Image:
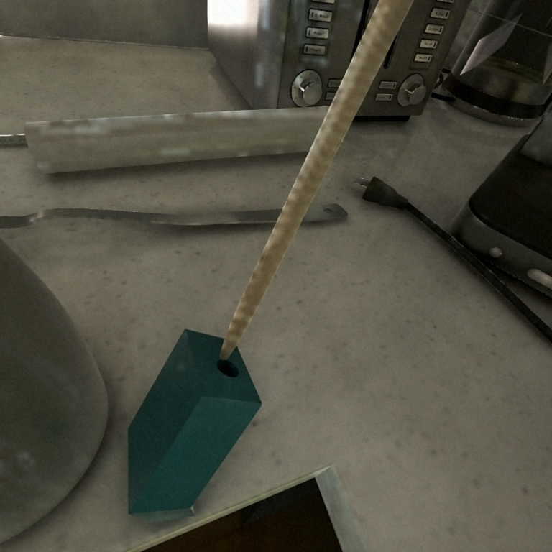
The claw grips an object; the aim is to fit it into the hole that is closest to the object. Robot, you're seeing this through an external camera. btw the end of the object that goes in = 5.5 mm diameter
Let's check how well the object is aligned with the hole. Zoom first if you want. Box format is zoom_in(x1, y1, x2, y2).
zoom_in(160, 290, 270, 400)
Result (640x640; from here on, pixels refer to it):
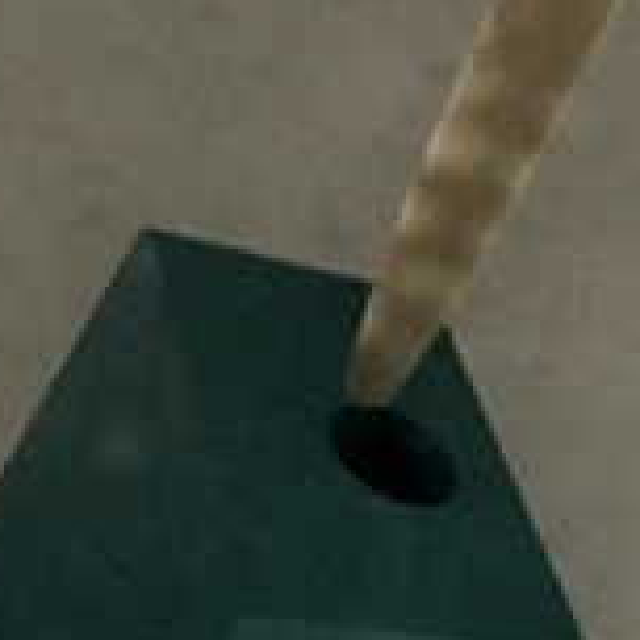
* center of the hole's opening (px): [393, 453]
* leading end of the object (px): [364, 396]
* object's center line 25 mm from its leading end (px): [544, 27]
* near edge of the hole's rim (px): [371, 490]
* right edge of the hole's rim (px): [455, 493]
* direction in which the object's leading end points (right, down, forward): [-0.42, 0.83, 0.38]
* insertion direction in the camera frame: [-0.52, 0.82, 0.23]
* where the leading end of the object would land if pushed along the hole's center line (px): [345, 425]
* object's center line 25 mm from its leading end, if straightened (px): [597, 24]

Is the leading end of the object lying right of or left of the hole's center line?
left

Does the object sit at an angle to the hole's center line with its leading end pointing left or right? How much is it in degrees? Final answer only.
right, 5°

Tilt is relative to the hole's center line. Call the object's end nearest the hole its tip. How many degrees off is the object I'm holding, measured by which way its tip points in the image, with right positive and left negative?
5°

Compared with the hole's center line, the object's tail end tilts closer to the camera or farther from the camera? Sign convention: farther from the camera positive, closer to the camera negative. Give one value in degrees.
-9

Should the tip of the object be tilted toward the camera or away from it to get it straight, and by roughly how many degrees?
Toward the camera, 9°
